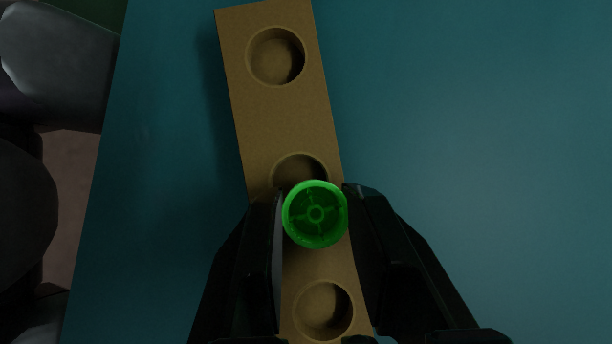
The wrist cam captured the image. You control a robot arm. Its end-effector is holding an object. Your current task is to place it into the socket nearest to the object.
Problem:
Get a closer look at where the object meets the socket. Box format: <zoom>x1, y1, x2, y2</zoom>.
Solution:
<zoom>220, 90, 420, 290</zoom>
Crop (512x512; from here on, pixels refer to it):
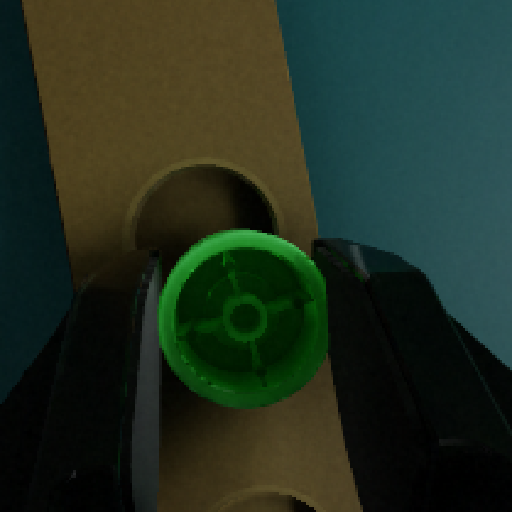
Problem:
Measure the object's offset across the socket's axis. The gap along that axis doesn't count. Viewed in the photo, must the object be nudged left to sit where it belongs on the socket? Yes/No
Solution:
Yes
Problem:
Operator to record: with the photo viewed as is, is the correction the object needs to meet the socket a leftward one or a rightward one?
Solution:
Leftward
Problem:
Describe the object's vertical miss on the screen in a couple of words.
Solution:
Too far down
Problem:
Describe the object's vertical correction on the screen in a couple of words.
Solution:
Move it up
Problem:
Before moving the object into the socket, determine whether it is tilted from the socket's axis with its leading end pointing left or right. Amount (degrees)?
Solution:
0.4° left
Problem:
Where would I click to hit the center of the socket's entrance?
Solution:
[204, 239]
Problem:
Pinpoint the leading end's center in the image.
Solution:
[239, 305]
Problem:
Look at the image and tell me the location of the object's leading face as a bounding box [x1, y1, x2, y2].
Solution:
[163, 229, 315, 381]
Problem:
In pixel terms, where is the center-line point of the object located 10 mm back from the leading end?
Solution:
[243, 314]
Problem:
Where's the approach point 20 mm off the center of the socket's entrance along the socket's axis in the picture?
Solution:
[204, 243]
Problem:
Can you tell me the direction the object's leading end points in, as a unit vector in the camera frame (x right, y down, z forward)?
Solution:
[-0.03, 0.01, 1.00]
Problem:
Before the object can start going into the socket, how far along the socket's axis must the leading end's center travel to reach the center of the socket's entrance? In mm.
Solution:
Unclear when looking along the axis: about 1 to 14 mm. A side view would help.
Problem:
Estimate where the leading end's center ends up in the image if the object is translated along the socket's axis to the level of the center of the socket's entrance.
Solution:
[238, 301]
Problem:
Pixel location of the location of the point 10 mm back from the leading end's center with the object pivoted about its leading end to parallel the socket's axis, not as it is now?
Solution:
[243, 313]
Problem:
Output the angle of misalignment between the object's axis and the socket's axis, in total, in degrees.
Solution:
0.5
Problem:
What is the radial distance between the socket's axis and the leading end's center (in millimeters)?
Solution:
12.9
